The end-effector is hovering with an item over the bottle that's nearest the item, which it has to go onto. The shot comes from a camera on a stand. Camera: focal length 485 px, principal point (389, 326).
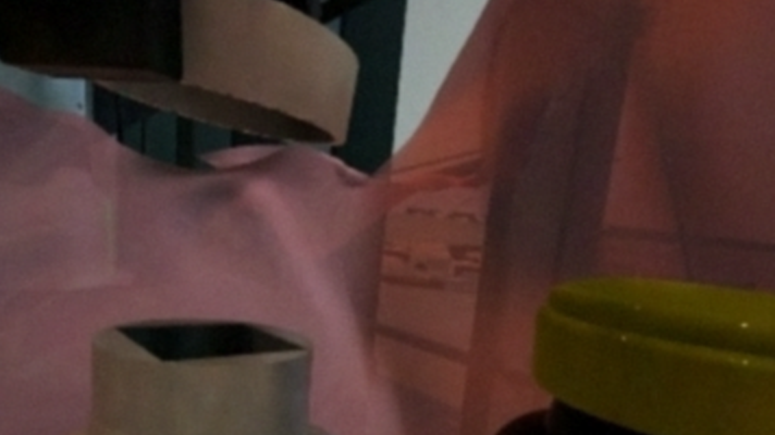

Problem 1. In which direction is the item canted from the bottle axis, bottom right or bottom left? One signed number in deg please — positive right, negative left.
-4

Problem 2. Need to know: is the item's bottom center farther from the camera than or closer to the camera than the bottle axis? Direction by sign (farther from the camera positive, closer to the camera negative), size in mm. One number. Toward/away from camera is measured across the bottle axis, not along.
12.2

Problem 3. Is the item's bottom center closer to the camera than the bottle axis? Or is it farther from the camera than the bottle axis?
Farther

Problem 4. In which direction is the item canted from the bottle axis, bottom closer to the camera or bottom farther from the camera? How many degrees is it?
Farther, 4°

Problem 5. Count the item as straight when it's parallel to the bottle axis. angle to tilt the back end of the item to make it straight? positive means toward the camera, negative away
-4°
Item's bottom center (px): (226, 113)
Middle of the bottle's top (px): (211, 338)
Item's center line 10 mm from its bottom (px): (234, 47)
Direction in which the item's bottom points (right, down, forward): [-0.20, 0.96, 0.21]
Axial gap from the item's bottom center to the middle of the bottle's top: 34.4 mm
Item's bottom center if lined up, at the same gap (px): (223, 94)
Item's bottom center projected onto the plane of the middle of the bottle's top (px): (215, 322)
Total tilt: 6°
